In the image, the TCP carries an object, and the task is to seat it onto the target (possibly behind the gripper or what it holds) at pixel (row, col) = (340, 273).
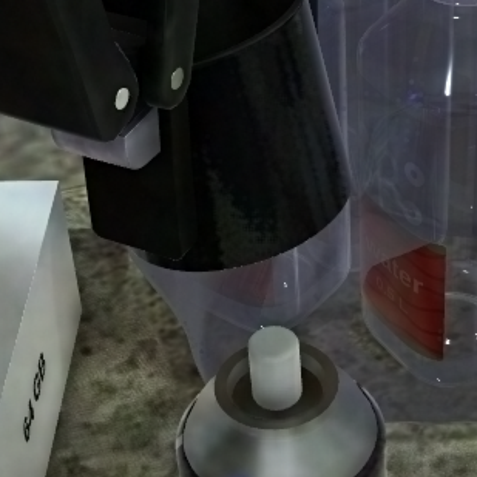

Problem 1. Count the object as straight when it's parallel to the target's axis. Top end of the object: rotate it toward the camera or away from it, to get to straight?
Toward
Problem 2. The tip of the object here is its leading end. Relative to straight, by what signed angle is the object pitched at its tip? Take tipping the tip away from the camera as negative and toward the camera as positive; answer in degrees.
+6°
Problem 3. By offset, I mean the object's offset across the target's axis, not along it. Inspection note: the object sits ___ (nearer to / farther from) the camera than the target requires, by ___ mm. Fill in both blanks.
Farther from, 6 mm
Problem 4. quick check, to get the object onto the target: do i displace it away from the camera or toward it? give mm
toward the camera, 6 mm
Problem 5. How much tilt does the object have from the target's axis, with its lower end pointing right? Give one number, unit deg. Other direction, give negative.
10
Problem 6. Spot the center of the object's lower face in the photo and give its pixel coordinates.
(237, 201)
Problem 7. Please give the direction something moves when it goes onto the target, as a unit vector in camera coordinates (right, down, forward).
[0.02, 0.79, 0.61]
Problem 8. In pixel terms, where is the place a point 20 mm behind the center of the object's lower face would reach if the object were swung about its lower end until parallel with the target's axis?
(231, 128)
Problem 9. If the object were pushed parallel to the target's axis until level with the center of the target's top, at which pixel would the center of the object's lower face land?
(248, 324)
